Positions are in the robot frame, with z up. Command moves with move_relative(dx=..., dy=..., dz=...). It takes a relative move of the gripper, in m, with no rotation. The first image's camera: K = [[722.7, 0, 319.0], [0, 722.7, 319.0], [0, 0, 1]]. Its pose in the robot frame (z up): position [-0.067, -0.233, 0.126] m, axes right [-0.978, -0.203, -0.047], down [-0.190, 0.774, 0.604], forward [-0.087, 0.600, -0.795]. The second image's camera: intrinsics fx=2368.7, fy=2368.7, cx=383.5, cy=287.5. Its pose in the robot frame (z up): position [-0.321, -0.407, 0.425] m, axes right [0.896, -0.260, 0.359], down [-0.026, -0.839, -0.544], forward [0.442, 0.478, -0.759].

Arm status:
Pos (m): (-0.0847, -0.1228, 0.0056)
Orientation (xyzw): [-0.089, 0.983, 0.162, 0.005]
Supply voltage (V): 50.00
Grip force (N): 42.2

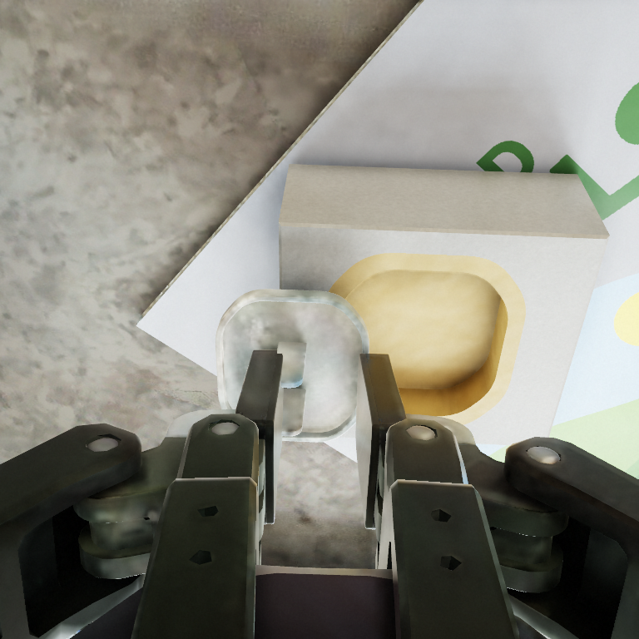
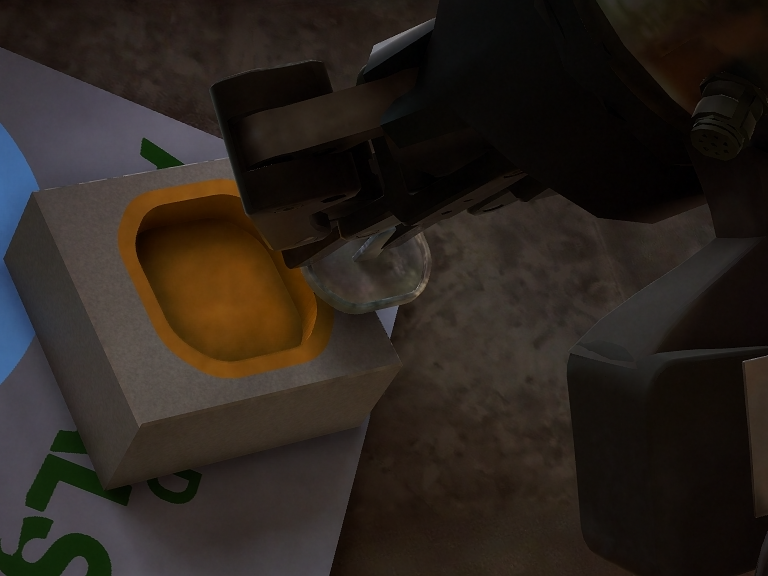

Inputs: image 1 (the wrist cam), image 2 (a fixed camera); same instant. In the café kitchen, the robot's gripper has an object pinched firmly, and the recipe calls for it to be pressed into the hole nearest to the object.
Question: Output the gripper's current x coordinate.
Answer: -0.0847 m

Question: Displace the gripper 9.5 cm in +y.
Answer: move_relative(dx=0.0000, dy=0.0950, dz=0.0000)
